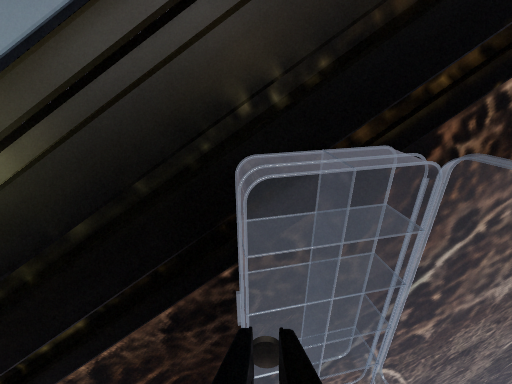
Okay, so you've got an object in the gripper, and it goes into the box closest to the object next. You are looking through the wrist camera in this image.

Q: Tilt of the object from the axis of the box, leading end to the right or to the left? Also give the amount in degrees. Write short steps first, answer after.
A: Leading end at (266, 346)
10 mm back along its center line: (265, 373)
If it were straight, that would be at (273, 375)
The difference has a component of 6.8 px to the left
At about 3.13 px/mm, that's 6.8 / 3.13 = 2.2 mm
Its tail end leans asin(2.2 / 10) = 13° that way, so its leading end points to the right
So: 13° right
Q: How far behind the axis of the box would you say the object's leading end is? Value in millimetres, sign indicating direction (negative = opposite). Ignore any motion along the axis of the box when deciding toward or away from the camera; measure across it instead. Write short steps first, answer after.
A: Leading end at (266, 346), box at (289, 330)
Gap along the axis ≈ 2.2 mm
Pushed straight in, it lands at (264, 340)
Its miss has a component of 0.9 px away from the viewer
Scale that way ≈ 1.7 px/mm
Offset = 0.9 / 1.7 = 0.5 mm
So: 0.5
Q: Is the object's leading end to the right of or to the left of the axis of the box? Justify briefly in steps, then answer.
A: Leading end at (266, 346), box at (289, 330)
Gap along the axis ≈ 2.2 mm
Pushed straight in, it lands at (264, 340)
Its miss has a component of 26.7 px to the left
Scale that way ≈ 2.73 px/mm
Offset = 26.7 / 2.73 = 9.8 mm
So: left
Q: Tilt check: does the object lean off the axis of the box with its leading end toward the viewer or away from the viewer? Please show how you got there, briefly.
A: Leading end at (266, 346)
10 mm back along its center line: (265, 373)
If it were straight, that would be at (273, 375)
The difference has a component of 3.7 px toward the viewer
At about 1.74 px/mm, that's 3.7 / 1.74 = 2.1 mm
Its tail end leans asin(2.1 / 10) = 12° that way, so its leading end points away from the viewer
So: away
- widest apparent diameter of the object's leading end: 33 px
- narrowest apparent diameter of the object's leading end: 26 px
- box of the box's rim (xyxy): [249, 300, 330, 359]
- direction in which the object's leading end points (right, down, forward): [0.05, -0.29, 0.96]
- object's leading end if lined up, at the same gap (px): (291, 336)
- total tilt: 18°
